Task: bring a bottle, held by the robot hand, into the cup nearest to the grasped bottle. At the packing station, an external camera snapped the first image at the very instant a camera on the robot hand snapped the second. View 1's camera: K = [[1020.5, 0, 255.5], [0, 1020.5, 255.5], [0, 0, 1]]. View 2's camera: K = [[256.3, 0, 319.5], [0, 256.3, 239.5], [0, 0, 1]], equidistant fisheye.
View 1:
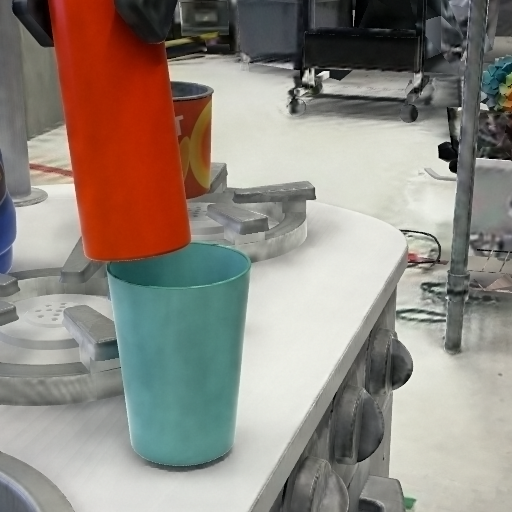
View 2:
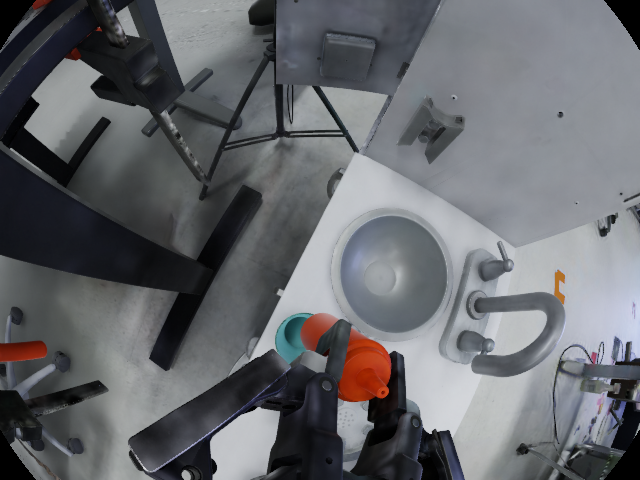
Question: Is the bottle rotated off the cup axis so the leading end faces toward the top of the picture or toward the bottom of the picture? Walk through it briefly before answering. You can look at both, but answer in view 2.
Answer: Leading end at [321, 333]
50 mm back along its center line: [339, 351]
If it were straight, that would be at [331, 342]
The difference has a component of 9.7 px toward the bottom of the picture
At about 1.54 px/mm, that's 9.7 / 1.54 = 6.3 mm
Its tail end leans asin(6.3 / 50) = 7° that way, so its leading end points toward the top of the picture
=> up
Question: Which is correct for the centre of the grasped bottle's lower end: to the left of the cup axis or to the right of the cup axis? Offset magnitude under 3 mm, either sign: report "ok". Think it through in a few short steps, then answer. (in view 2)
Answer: Leading end at [321, 333], cup at [304, 341]
Gap along the axis ≈ 7.9 mm
Pushed straight in, it lands at [320, 332]
Its miss has a component of 16.1 px to the right
Scale that way ≈ 1.19 px/mm
Offset = 16.1 / 1.19 = 13.5 mm
=> right
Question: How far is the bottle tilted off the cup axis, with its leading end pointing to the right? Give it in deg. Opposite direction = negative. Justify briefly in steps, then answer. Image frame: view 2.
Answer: Leading end at [321, 333]
50 mm back along its center line: [339, 351]
If it were straight, that would be at [331, 342]
The difference has a component of 7.9 px to the right
At about 1.59 px/mm, that's 7.9 / 1.59 = 5.0 mm
Its tail end leans asin(5.0 / 50) = 6° that way, so its leading end points to the left
=> -6
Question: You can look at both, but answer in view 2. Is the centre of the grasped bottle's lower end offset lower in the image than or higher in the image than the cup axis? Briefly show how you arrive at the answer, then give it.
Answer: Leading end at [321, 333], cup at [304, 341]
Gap along the axis ≈ 7.9 mm
Pushed straight in, it lands at [320, 332]
Its miss has a component of 8.7 px toward the top of the picture
Scale that way ≈ 1.16 px/mm
Offset = 8.7 / 1.16 = 7.5 mm
=> higher
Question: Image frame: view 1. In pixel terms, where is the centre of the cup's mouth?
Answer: [179, 263]
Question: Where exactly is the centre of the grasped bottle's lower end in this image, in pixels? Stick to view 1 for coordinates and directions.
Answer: [138, 249]
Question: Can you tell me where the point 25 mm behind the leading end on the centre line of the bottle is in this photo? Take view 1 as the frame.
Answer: [128, 173]
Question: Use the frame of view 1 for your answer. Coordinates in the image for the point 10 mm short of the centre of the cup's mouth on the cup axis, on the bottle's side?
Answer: [178, 234]
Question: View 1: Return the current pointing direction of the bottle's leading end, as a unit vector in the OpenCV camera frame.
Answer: [0.11, 0.97, 0.21]
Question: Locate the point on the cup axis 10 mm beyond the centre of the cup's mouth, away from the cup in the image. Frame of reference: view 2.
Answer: [304, 343]
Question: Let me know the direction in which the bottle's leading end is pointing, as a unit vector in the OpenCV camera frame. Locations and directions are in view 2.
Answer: [-0.22, 0.11, 0.97]
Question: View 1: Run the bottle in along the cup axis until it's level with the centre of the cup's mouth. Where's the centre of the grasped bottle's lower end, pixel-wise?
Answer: [139, 272]
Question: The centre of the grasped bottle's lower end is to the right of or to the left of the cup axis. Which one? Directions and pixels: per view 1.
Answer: left
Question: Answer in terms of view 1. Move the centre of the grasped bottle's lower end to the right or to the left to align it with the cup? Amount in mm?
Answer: right, 13.2 mm
